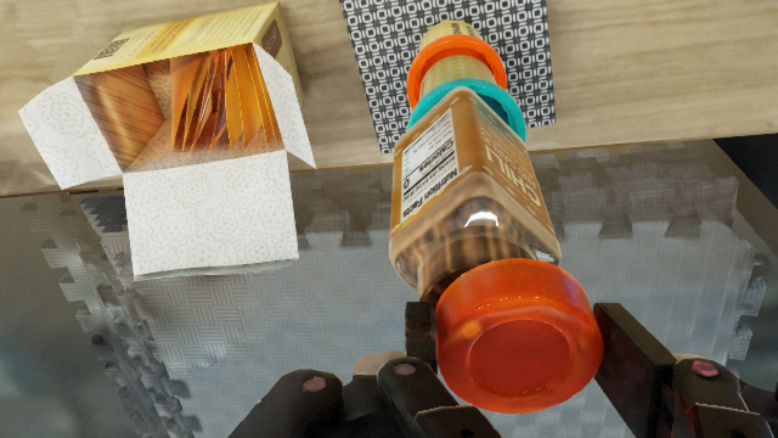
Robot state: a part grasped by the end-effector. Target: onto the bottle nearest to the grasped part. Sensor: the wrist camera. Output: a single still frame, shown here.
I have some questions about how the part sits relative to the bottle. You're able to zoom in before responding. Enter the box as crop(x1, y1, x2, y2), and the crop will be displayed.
crop(330, 138, 630, 438)
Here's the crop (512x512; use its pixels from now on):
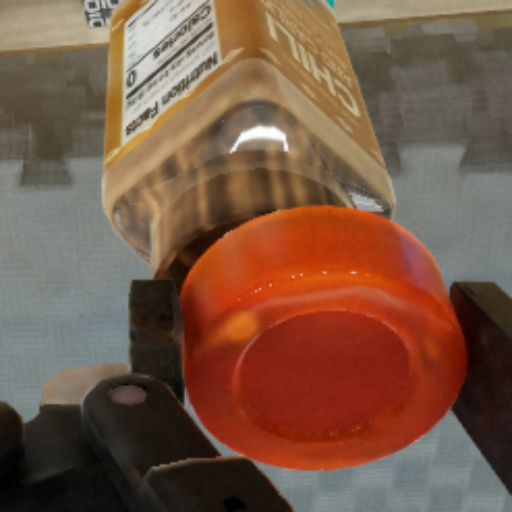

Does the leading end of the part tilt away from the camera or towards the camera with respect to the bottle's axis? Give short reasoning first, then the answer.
If it were straight, the part would be seen about 45° from end-on
It's seen about 43° from end-on
Its rear end leans 45 - 43 = 2° towards the camera, so its leading end points away from the camera
Answer: Away

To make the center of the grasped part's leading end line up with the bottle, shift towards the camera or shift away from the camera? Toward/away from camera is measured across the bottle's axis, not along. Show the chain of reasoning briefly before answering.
Leading end at (309, 312), bottle at (260, 297)
Gap along the axis ≈ 2.4 mm
Pushed straight on, it lands at (307, 302)
Its miss has a component of 11.4 px away from the camera
Scale that way ≈ 4.33 px/mm
Offset = 11.4 / 4.33 = 2.6 mm
Answer: Towards

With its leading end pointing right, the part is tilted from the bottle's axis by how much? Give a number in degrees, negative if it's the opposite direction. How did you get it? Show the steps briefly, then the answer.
Leading end at (309, 312)
10 mm back along its center line: (319, 355)
If it were straight, that would be at (318, 356)
The difference has a component of 1.7 px right
At about 6.4 px/mm, that's 1.7 / 6.4 = 0.3 mm
Its rear end leans asin(0.3 / 10) = 2° that way, so its leading end points left
Answer: -2
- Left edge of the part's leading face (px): (177, 332)
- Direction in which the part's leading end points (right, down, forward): [0.01, -0.54, 0.84]
